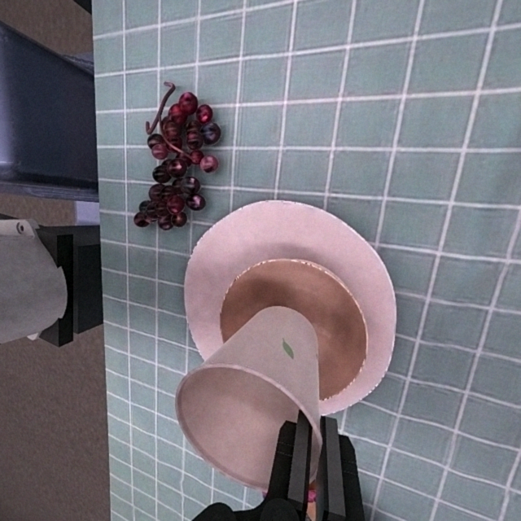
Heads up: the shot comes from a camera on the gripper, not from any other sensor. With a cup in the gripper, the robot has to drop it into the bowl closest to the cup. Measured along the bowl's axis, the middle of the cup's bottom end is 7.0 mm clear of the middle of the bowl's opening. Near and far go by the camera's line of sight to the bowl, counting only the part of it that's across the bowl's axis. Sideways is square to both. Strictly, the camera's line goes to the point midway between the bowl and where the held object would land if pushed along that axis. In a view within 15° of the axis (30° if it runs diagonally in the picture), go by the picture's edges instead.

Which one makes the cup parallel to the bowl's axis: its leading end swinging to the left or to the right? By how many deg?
Right, 4°

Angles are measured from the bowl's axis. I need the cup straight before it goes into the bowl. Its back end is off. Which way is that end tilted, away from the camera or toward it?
Away from the camera.
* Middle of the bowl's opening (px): (286, 333)
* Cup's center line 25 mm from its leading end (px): (273, 358)
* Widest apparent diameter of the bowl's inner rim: 154 px
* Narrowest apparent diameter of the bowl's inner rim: 132 px
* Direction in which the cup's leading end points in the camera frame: [0.32, -0.29, 0.90]
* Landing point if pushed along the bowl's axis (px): (285, 332)
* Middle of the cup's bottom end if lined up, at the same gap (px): (283, 337)
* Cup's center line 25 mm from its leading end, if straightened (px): (272, 353)
